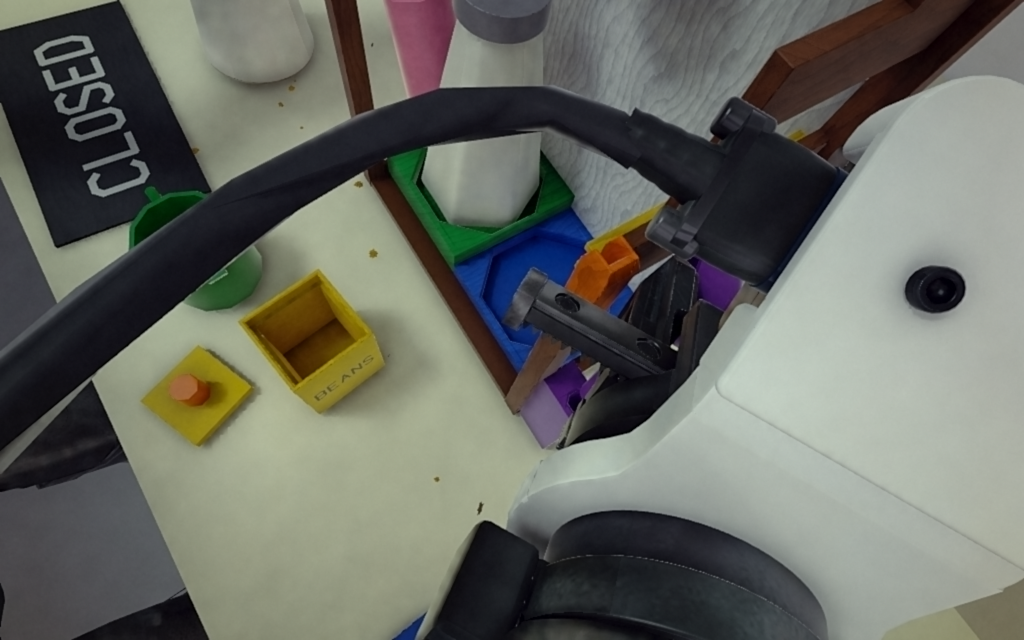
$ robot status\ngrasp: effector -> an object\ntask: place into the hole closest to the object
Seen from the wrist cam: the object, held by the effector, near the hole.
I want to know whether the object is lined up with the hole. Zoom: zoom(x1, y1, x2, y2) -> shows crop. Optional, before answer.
zoom(530, 350, 630, 450)
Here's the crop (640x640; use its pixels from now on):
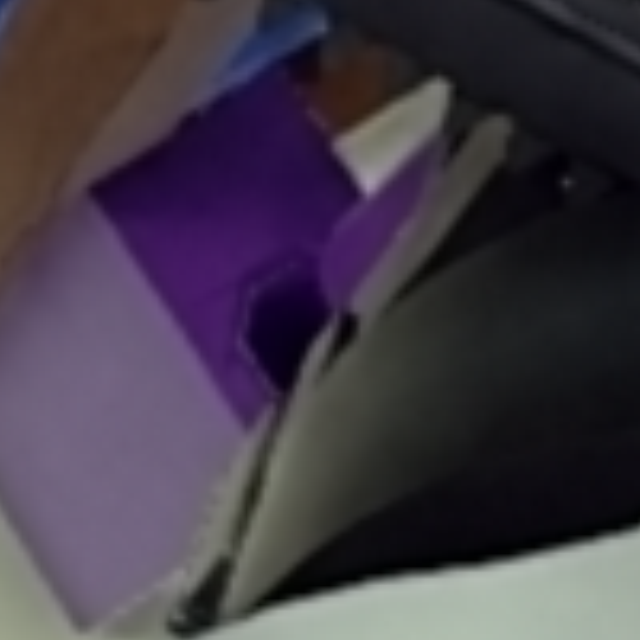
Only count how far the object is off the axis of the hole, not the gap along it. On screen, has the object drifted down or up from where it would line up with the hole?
Up
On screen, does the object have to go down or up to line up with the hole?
Down
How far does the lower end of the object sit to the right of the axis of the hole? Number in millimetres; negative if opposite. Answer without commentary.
2.4
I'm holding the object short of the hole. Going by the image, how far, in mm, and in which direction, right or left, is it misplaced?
2.4 mm, right
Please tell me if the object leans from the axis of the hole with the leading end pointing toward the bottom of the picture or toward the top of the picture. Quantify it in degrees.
Hard to tell from this view: somewhere between 23° up and 19° down. I'd look again from closer, or from another side.
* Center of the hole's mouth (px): [319, 329]
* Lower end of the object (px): [363, 288]
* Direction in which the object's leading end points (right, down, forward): [-0.23, 0.46, 0.86]
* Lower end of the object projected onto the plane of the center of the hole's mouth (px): [347, 301]
